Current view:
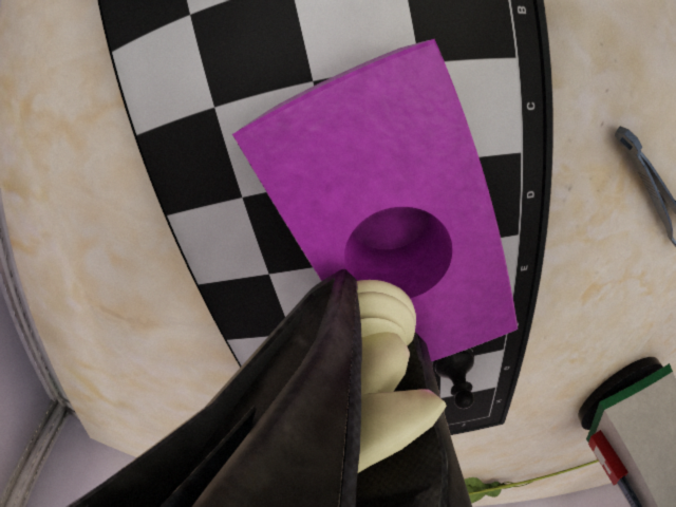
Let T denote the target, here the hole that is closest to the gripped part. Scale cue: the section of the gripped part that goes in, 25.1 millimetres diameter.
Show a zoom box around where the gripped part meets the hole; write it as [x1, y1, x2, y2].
[120, 97, 530, 507]
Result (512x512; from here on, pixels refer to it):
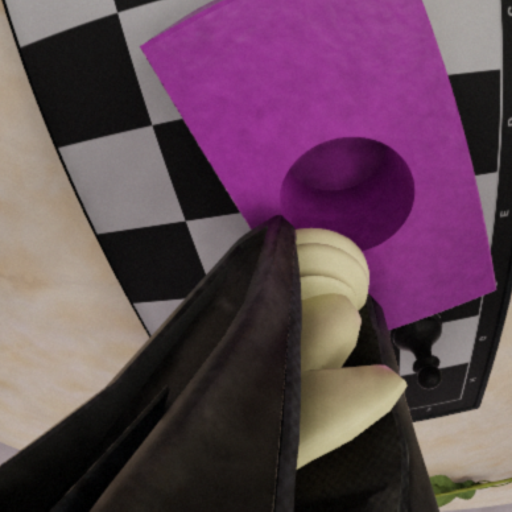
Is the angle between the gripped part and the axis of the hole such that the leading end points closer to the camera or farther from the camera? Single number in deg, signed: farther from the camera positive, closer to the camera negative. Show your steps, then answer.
Leading end at [307, 276]
30 mm back along its center line: [319, 396]
If it were straight, that would be at [314, 399]
The difference has a component of 2.8 px closer to the camera
At about 3.21 px/mm, that's 2.8 / 3.21 = 0.9 mm
Its rear end leans asin(0.9 / 30) = 2° that way, so its leading end points farther from the camera
=> 2
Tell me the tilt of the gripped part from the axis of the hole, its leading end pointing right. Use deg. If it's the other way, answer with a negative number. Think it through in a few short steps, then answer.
Leading end at [307, 276]
30 mm back along its center line: [319, 396]
If it were straight, that would be at [314, 399]
The difference has a component of 5.7 px right
At about 6.32 px/mm, that's 5.7 / 6.32 = 0.9 mm
Its rear end leans asin(0.9 / 30) = 2° that way, so its leading end points left
=> -2
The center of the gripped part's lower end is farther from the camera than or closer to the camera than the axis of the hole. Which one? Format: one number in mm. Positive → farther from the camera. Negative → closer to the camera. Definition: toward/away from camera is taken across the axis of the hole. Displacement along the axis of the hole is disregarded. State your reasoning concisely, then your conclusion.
Leading end at [307, 276], hole at [348, 200]
Gap along the axis ≈ 2.6 mm
Pushed straight in, it lands at [307, 268]
Its miss has a component of 61.5 px farther from the camera
Scale that way ≈ 3.95 px/mm
Offset = 61.5 / 3.95 = 15.6 mm
=> 15.6
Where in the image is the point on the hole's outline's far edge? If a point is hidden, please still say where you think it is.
[353, 253]
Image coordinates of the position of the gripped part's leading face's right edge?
[367, 266]
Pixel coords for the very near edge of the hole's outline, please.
[341, 137]
